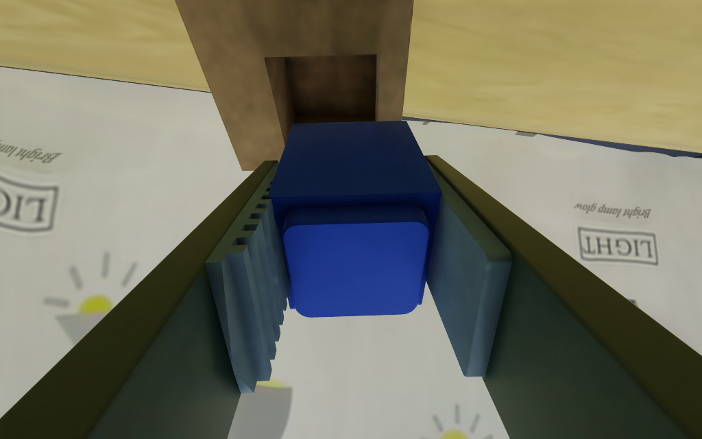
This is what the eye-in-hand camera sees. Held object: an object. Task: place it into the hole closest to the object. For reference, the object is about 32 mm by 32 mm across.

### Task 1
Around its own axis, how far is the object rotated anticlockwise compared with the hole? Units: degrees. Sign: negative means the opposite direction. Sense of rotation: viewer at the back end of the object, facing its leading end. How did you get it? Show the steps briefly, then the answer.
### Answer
Across its leading end, its midline runs from x=299, y=174 to x=402, y=171
Matched to the hole, that would run from x=299, y=175 to x=402, y=170
So it's rolled about 1° clockwise
Answer: -1
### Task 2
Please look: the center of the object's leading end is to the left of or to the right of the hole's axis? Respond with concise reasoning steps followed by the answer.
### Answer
Leading end at x=350, y=172, hole at x=327, y=109
Gap along the axis ≈ 26.7 mm
Pushed straight in, it lands at x=352, y=124
Its miss has a component of 26.4 px to the right
Scale that way ≈ 2.79 px/mm
Offset = 26.4 / 2.79 = 9.5 mm
Answer: right
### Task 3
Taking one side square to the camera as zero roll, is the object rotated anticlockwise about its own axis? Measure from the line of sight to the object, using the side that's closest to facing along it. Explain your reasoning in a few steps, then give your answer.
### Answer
Across its leading end, its midline runs from x=299, y=174 to x=402, y=171
Square to the camera, that would run from x=299, y=175 to x=402, y=169
So it's rolled about 2° clockwise
Answer: no
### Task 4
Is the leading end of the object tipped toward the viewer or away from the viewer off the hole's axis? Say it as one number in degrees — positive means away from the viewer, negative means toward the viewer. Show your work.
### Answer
If it were straight, the object would be seen about 41° from end-on
It's seen about 28° from end-on
Its back end leans 41 - 28 = 13° toward the viewer, so its leading end points away from the viewer
Answer: 13
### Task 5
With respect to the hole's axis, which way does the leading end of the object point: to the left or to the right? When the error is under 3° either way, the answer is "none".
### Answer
none
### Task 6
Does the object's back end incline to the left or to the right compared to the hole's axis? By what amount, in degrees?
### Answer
2° right
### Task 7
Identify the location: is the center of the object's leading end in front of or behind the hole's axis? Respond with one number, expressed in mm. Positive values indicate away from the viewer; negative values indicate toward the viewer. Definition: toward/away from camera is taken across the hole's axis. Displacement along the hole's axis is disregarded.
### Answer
4.8
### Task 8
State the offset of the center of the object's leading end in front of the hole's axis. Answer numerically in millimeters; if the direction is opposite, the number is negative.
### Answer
-4.8
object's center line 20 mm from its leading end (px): x=352, y=209
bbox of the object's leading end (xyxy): [292, 120, 406, 215]
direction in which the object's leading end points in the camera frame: [-0.03, -0.59, 0.80]
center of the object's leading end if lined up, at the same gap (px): x=320, y=157
